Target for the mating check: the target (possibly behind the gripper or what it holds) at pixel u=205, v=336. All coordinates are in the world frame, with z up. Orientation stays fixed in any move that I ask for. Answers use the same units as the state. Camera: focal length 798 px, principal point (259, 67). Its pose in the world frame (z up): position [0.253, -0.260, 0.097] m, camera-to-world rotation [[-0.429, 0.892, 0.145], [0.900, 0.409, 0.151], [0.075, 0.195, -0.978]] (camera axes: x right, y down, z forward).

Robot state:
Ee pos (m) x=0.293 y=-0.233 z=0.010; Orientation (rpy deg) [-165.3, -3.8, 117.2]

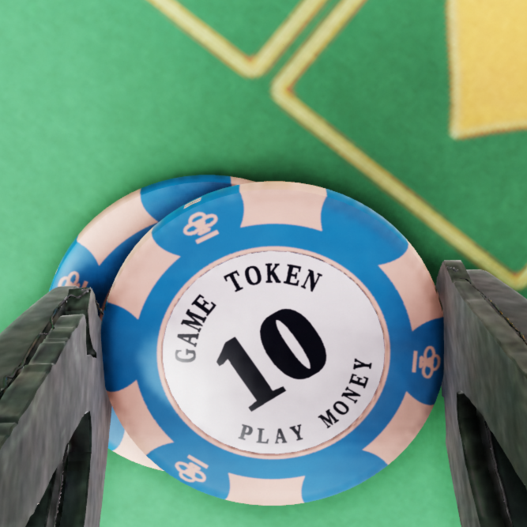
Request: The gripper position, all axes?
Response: x=0.293 y=-0.233 z=0.010
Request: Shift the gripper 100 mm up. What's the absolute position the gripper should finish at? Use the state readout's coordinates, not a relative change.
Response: x=0.293 y=-0.233 z=0.110
